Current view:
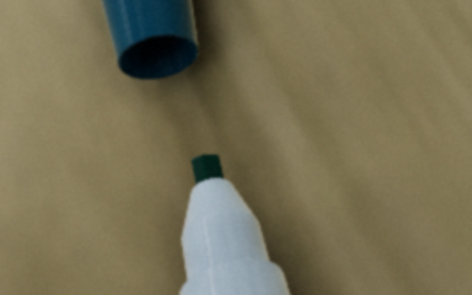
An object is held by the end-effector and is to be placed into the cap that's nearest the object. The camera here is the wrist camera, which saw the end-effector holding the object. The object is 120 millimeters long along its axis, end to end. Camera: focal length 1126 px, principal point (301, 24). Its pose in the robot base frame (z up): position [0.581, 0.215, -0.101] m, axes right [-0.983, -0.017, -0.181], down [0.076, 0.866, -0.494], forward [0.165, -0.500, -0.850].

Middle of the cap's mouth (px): (158, 57)
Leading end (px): (201, 153)
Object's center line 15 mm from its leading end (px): (218, 233)
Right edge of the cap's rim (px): (196, 49)
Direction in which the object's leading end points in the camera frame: [-0.23, -0.74, 0.63]
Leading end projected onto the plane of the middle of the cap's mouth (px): (180, 53)
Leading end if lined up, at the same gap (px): (178, 158)

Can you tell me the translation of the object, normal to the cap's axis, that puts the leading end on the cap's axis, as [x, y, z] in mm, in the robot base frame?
[3.5, 0.9, 0.9]

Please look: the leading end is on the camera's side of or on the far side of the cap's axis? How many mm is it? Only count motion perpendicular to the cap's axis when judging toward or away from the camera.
0 mm

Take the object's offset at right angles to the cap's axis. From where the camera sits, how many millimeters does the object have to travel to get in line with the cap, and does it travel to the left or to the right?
4 mm, to the left

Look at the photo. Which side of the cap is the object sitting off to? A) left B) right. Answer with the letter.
B

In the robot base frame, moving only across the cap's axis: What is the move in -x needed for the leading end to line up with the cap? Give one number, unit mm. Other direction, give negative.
-4

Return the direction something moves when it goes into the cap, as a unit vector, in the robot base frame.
[0.26, -0.97, -0.01]

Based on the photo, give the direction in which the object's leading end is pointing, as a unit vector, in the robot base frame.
[0.27, -0.95, -0.13]

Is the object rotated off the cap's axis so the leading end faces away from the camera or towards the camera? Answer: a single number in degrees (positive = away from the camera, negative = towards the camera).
7
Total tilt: 7°
